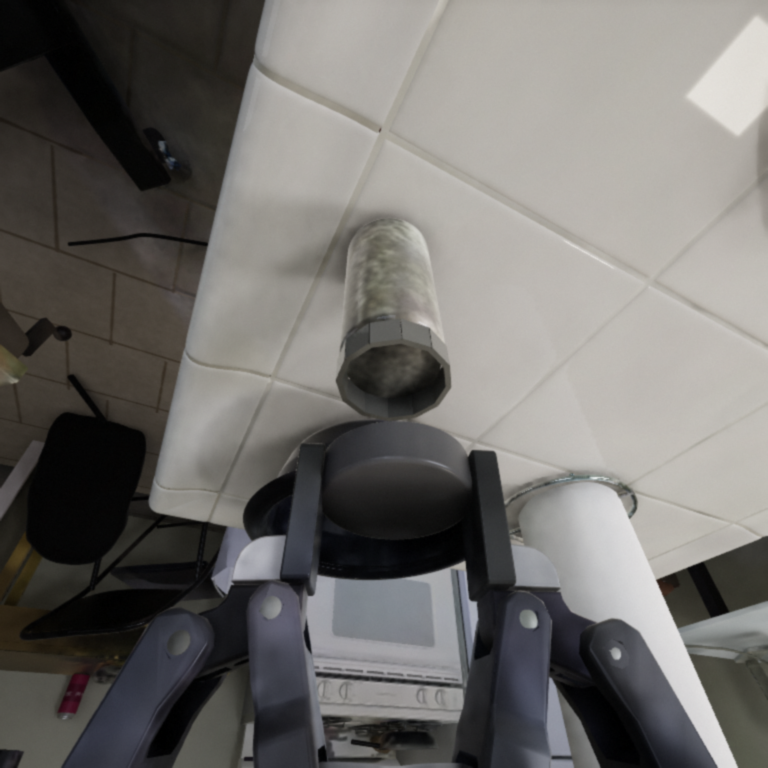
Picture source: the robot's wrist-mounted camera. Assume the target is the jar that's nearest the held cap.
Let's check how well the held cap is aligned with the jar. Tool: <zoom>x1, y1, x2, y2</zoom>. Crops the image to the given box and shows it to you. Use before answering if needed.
<zoom>220, 240, 500, 520</zoom>
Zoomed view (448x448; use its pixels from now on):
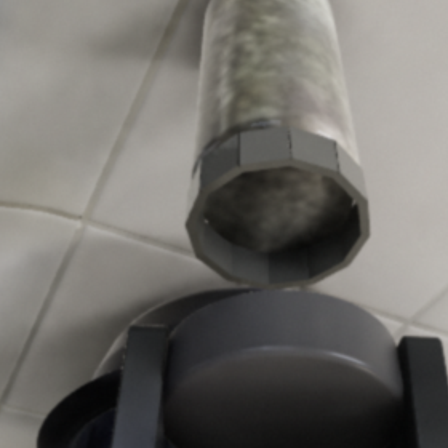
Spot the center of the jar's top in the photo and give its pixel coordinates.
[278, 230]
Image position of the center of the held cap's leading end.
[280, 363]
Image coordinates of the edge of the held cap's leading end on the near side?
[276, 288]
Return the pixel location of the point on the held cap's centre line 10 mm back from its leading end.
[281, 409]
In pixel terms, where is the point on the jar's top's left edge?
[185, 234]
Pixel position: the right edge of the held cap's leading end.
[398, 360]
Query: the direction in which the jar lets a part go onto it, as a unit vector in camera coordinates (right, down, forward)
[-0.02, -0.72, 0.69]
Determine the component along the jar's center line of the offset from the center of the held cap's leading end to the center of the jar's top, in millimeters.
28
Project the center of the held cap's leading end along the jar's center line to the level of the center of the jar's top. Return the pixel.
[275, 257]
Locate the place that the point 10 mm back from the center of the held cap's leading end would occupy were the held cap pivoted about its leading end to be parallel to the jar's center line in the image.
[282, 410]
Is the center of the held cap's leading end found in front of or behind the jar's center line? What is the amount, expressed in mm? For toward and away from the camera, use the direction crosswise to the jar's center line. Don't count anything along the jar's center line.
8 mm behind
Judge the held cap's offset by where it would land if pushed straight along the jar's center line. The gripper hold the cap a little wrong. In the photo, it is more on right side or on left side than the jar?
Left side
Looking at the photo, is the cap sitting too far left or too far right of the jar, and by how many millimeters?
Too far left, 1 mm
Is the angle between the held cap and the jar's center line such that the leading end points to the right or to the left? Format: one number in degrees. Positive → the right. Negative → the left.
1
